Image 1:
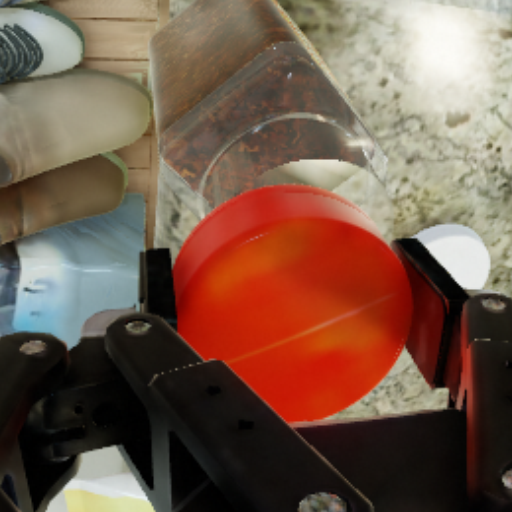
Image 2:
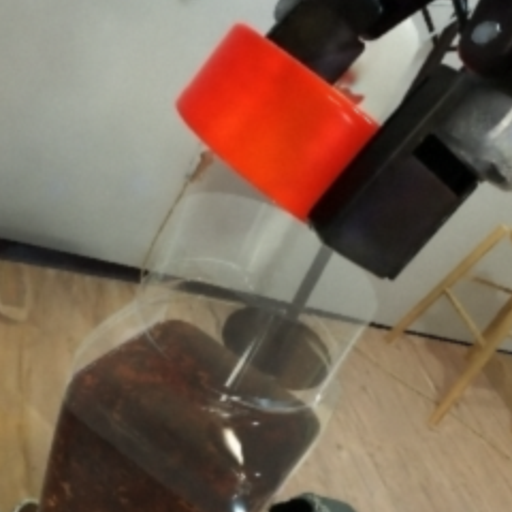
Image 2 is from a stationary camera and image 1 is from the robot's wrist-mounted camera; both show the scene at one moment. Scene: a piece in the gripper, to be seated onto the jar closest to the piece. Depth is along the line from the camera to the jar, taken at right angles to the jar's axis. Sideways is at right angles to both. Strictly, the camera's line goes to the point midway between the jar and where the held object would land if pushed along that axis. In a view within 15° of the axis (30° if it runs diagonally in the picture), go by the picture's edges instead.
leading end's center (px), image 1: (281, 287)
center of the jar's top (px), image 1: (304, 240)
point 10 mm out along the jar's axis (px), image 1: (313, 264)
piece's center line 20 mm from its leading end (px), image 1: (297, 329)
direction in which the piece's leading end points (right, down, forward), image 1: [-0.03, -0.37, 0.93]
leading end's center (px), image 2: (279, 175)
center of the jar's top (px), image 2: (279, 253)
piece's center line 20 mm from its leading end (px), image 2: (336, 103)
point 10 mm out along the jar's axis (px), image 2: (299, 215)
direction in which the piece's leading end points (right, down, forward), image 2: [-0.63, 0.71, 0.31]
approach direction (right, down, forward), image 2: [-0.48, 0.72, 0.49]
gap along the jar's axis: 14.0 mm
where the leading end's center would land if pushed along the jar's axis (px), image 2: (252, 228)
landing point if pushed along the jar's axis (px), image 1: (271, 253)
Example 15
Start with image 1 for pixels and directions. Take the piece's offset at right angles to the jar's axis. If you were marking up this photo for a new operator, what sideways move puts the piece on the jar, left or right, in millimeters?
Right, 9.6 mm
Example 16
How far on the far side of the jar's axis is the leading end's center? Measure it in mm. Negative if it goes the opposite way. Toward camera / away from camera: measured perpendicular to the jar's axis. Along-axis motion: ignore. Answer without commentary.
0.3
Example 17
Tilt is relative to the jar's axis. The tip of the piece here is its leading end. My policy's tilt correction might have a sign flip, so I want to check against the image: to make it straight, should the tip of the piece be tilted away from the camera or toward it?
The tip should be tilted toward the camera.
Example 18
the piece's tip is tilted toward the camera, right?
no
